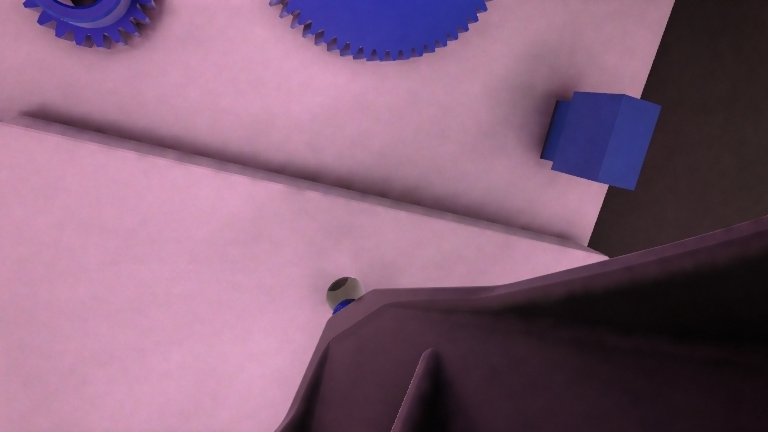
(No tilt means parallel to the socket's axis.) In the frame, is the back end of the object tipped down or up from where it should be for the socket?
up

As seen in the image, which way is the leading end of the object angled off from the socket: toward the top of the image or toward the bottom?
bottom

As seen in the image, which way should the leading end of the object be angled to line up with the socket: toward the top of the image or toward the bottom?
top

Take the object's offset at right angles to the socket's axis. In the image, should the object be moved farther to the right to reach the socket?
Yes

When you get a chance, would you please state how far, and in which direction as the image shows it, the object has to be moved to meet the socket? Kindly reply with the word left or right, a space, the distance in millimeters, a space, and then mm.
right 1 mm

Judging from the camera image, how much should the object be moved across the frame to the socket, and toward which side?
1 mm toward the right

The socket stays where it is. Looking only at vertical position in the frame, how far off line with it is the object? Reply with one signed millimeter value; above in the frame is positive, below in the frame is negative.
-2 mm

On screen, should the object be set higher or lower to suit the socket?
higher
